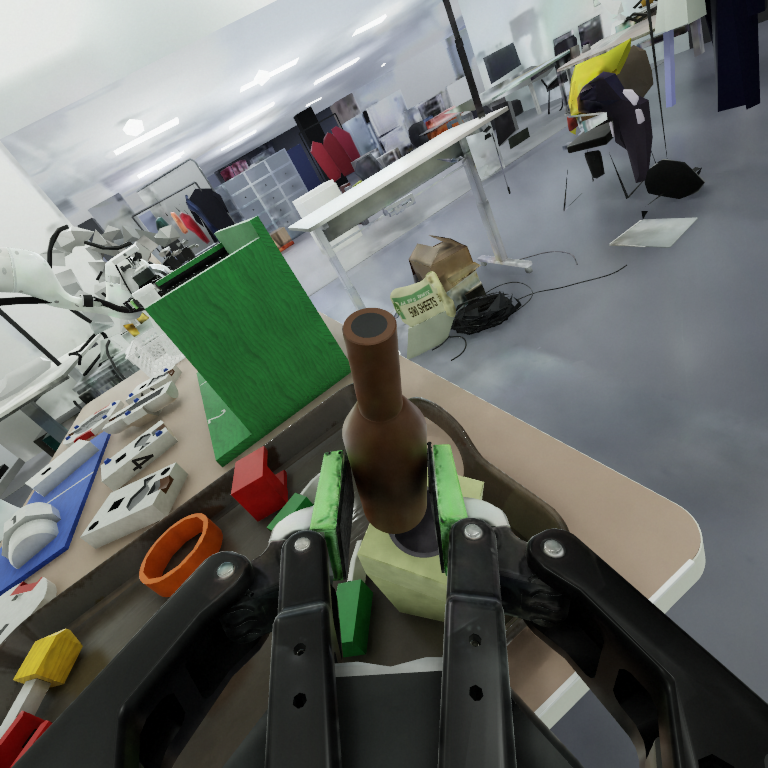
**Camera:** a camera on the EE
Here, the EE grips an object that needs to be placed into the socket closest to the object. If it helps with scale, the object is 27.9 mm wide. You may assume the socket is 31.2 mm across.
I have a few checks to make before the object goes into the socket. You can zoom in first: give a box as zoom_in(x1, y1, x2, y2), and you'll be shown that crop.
zoom_in(210, 350, 500, 640)
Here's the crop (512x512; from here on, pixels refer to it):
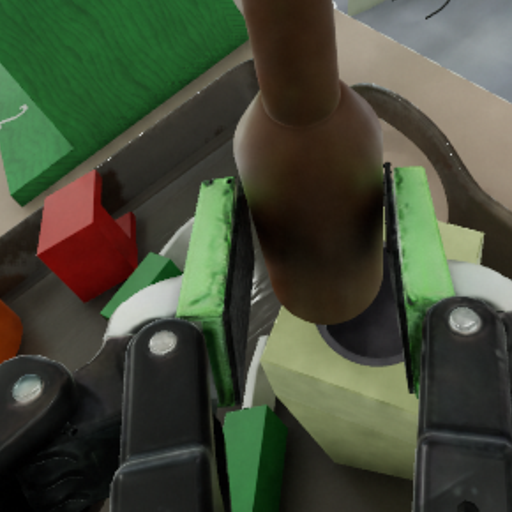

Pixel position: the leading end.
(326, 268)

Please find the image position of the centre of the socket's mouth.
(376, 299)

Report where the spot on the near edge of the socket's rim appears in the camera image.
(387, 357)

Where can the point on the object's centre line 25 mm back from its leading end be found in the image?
(319, 221)

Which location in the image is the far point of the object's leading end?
(319, 218)

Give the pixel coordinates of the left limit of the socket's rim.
(319, 308)

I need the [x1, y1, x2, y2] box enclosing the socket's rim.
[319, 246, 434, 358]

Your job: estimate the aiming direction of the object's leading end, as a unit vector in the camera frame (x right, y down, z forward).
[0.08, 0.64, 0.77]

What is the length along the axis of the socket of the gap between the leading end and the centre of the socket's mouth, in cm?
2.35

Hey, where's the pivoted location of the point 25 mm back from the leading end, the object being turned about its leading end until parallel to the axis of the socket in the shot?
(315, 217)

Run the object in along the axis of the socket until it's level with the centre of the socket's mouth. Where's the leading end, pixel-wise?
(334, 308)

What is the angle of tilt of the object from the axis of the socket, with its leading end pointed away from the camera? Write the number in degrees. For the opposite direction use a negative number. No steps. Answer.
3

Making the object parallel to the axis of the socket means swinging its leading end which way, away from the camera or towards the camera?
Towards

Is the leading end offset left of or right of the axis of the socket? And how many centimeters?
1.15 cm left

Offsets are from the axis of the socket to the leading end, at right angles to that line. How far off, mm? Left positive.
11.5 mm
